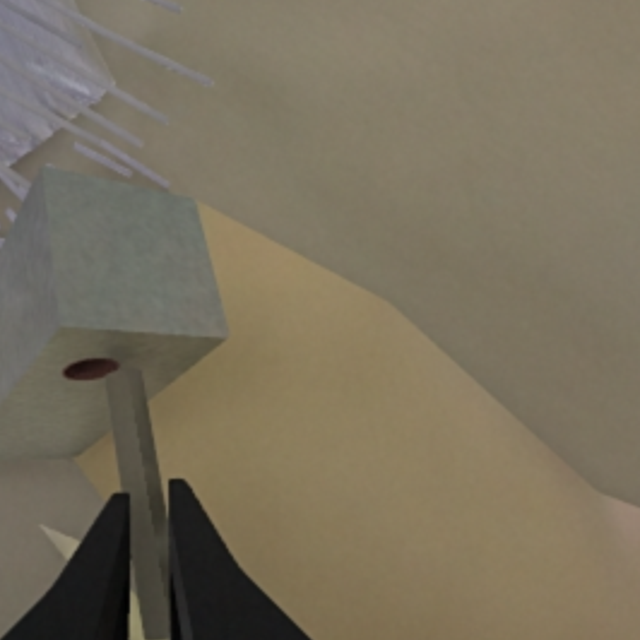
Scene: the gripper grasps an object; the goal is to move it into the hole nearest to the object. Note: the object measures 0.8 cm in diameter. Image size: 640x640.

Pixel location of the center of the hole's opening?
[90, 369]
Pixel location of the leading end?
[122, 373]
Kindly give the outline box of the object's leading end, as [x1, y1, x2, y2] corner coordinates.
[104, 367, 141, 379]
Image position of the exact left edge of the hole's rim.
[65, 373]
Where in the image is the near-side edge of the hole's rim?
[88, 359]
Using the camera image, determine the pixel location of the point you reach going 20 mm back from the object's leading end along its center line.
[138, 470]
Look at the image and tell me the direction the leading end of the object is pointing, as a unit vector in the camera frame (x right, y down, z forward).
[-0.19, -0.93, 0.32]
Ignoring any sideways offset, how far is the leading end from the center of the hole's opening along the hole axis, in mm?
3.1 mm
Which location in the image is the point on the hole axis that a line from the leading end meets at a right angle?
[92, 383]
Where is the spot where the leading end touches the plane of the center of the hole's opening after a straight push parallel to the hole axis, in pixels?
[120, 360]
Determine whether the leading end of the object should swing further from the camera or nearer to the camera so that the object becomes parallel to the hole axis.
Further
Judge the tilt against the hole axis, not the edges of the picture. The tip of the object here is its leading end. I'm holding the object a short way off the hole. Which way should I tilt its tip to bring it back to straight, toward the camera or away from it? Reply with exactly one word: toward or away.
away
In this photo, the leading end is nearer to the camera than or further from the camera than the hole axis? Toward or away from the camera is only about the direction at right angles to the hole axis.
Nearer
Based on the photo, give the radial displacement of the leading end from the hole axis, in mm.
7.1
